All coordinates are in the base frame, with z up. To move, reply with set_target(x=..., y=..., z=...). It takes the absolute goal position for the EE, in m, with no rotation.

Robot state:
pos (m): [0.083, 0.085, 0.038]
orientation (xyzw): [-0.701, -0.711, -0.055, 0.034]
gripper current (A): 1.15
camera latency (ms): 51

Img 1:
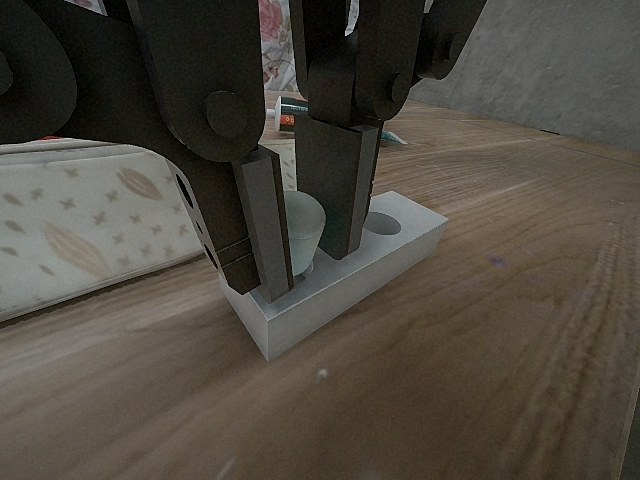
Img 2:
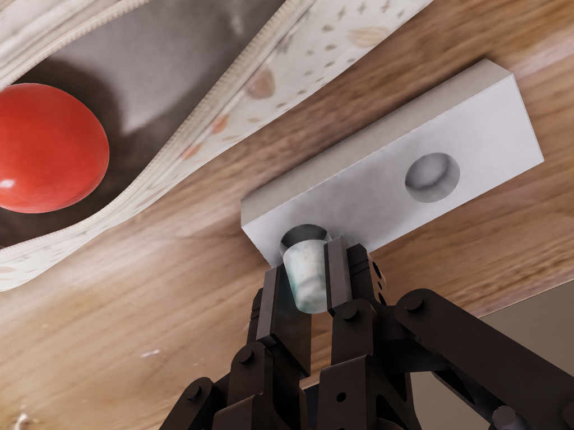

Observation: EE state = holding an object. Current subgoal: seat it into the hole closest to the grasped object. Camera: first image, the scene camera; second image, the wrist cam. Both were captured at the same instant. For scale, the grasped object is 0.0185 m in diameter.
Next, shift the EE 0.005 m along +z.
set_target(x=0.083, y=0.085, z=0.043)

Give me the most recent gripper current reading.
1.15 A
